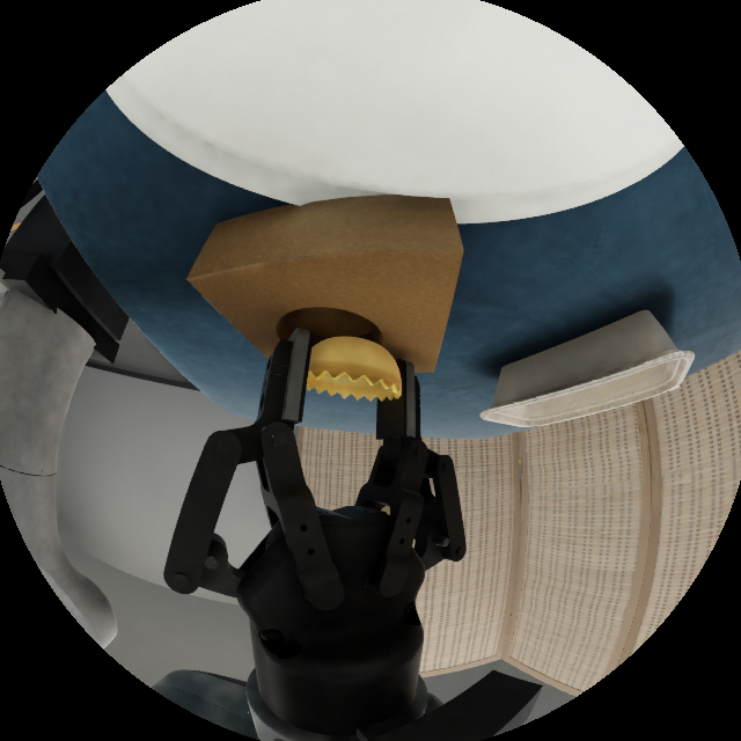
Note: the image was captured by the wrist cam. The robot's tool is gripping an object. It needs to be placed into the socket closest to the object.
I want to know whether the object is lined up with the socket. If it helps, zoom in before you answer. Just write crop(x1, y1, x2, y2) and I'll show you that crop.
crop(240, 230, 480, 470)
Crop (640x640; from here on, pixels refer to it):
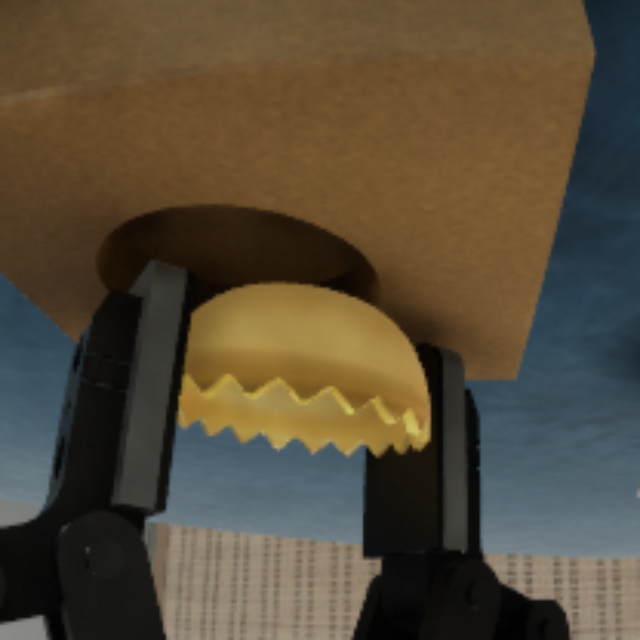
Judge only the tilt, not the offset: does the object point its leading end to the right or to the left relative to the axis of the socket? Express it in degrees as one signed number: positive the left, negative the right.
-3
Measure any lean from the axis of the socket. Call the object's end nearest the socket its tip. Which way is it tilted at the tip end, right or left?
right
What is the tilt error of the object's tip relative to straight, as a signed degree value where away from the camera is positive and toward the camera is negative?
-7°
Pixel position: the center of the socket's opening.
[236, 286]
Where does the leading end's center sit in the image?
[304, 308]
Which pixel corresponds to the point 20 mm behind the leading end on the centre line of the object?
[288, 422]
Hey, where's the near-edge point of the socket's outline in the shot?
[238, 205]
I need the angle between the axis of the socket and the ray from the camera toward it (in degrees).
63°
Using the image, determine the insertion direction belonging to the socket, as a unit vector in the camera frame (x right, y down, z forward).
[0.05, -0.93, 0.36]
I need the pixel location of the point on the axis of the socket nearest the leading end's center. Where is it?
[235, 297]
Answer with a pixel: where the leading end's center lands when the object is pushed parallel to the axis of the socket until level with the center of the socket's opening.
[305, 297]
